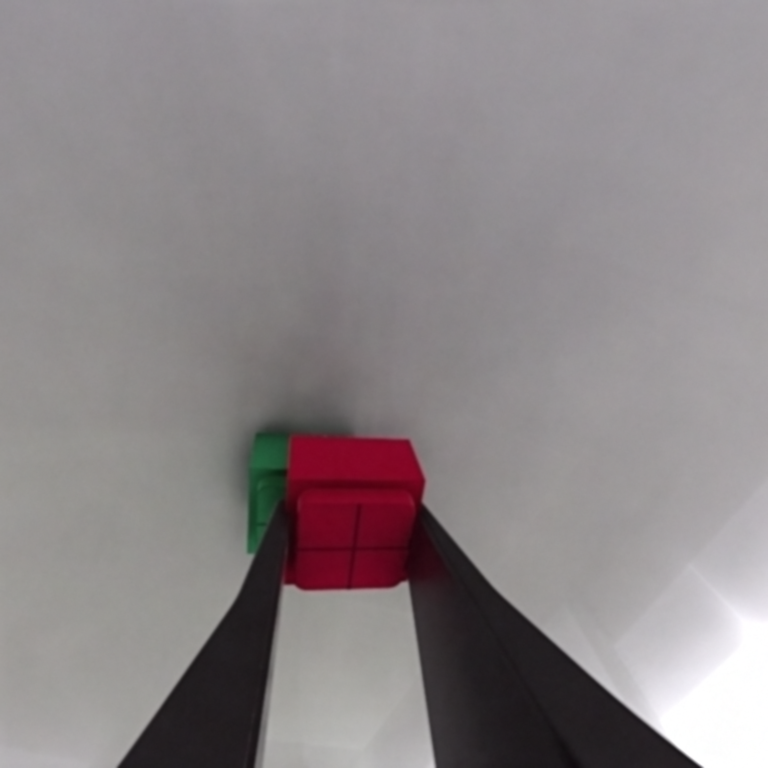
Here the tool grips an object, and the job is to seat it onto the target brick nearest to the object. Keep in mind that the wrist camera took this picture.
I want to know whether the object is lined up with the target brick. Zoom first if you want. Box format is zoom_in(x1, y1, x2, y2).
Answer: zoom_in(180, 360, 470, 650)
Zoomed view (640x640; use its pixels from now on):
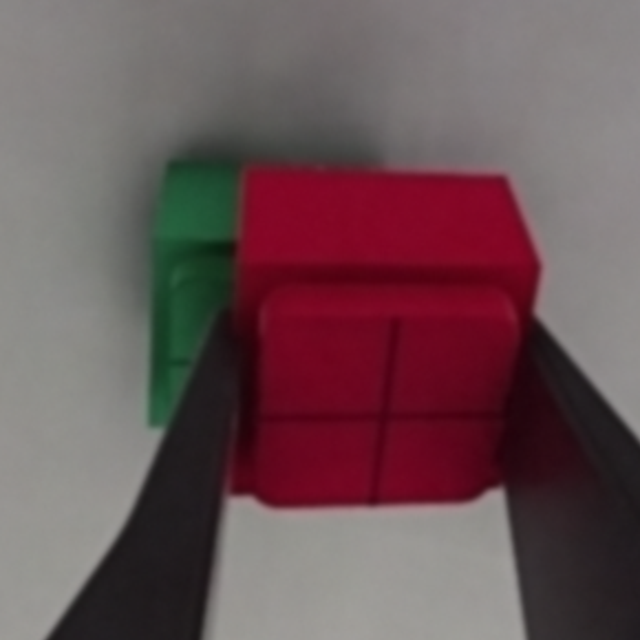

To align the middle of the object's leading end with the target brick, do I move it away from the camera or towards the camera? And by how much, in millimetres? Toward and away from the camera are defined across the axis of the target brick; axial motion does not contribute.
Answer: Away, 13.2 mm

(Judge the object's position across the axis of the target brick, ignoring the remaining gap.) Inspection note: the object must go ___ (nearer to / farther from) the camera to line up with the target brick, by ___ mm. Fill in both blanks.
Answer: Farther from, 13.2 mm

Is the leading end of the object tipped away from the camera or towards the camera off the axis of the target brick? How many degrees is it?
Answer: Away, 1 deg

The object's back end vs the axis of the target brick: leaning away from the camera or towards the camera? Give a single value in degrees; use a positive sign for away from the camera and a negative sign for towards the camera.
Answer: -1

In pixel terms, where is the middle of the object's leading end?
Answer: (366, 279)

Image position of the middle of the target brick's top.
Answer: (271, 363)

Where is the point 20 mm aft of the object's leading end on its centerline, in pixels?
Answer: (380, 390)

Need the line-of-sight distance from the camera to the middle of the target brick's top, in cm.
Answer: 14.2 cm

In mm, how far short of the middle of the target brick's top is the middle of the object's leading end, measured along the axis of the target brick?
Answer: 1.5 mm

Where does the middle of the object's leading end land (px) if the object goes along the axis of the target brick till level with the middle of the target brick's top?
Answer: (365, 272)
